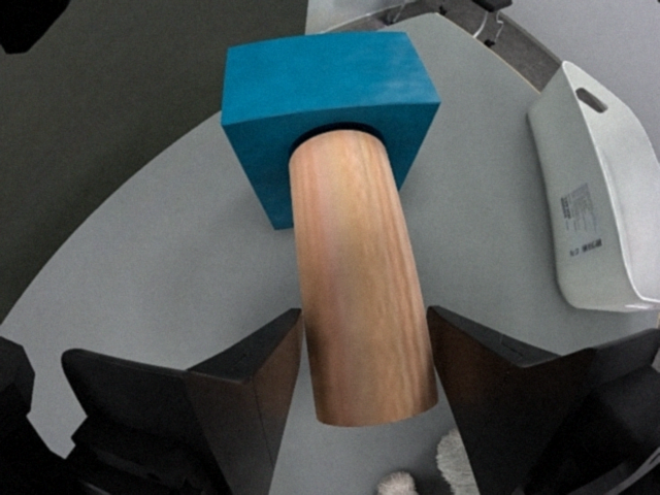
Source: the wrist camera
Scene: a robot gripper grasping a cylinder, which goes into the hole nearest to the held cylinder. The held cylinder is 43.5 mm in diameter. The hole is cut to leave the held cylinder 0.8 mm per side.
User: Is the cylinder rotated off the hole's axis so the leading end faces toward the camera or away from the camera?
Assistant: Away
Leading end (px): [338, 162]
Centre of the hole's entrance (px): [337, 153]
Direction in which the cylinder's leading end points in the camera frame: [-0.13, -0.93, 0.34]
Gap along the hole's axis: 4.6 mm
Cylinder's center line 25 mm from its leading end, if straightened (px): [347, 213]
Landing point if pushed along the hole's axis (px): [336, 154]
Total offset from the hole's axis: 0.4 mm
